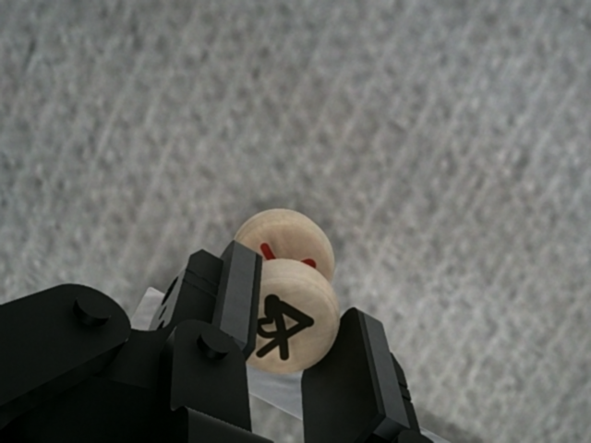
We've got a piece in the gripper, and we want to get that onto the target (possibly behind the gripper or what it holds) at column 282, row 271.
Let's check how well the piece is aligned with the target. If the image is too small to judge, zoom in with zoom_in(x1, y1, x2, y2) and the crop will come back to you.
zoom_in(130, 170, 400, 440)
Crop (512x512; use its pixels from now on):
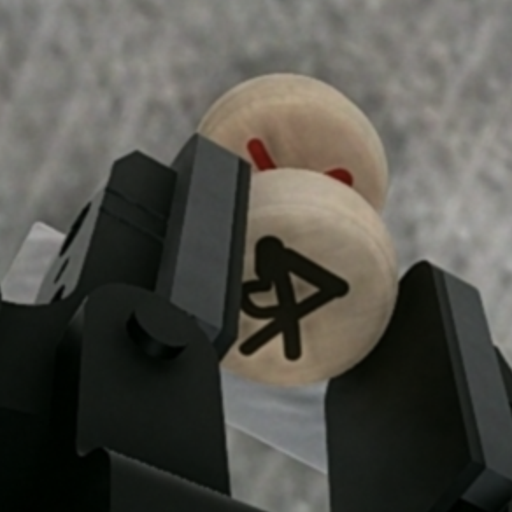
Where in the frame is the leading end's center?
(287, 252)
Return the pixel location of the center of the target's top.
(288, 192)
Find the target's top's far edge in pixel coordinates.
(293, 282)
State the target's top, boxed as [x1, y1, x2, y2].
[193, 99, 383, 281]
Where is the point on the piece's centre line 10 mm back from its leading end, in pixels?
(287, 298)
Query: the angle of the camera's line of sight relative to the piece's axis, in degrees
30°
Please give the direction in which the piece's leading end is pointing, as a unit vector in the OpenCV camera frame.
[-0.02, -0.40, 0.92]
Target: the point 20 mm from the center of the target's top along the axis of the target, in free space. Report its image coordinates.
(291, 245)
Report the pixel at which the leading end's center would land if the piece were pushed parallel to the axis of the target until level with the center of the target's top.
(286, 234)
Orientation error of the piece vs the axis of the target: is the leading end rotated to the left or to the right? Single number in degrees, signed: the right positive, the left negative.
+1
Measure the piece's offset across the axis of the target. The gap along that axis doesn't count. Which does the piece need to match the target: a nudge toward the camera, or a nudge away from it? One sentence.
It needs a nudge toward the camera.
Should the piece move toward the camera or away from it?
toward
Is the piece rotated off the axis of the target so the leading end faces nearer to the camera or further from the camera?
Nearer
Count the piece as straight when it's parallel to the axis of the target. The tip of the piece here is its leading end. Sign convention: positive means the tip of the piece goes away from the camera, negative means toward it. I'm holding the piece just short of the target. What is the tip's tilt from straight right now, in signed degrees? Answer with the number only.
-11
